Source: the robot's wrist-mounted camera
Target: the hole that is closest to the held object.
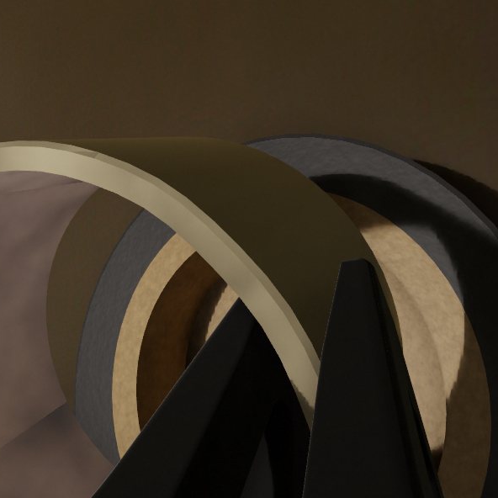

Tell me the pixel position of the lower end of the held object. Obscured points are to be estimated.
[194, 339]

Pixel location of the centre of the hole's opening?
[269, 385]

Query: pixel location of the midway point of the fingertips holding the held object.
[324, 291]

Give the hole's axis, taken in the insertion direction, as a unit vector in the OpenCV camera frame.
[0.47, 0.24, 0.85]

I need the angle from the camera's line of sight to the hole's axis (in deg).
26°

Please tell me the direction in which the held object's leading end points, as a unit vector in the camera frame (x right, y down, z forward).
[0.36, -0.08, 0.93]

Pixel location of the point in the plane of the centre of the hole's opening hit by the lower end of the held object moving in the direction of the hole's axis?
[272, 337]

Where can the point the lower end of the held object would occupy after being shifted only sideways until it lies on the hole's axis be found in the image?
[188, 399]

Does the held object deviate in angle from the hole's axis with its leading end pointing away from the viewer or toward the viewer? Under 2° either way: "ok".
Away

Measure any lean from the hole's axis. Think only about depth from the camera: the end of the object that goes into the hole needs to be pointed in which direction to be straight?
Toward the camera

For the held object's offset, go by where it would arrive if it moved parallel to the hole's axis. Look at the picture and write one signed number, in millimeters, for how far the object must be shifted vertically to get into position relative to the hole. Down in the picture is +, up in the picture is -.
+11.7 mm

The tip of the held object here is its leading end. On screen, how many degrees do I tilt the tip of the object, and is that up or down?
20°, down

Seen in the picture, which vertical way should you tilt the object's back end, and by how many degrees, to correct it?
Up, 20°

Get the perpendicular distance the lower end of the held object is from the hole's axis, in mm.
11.9 mm
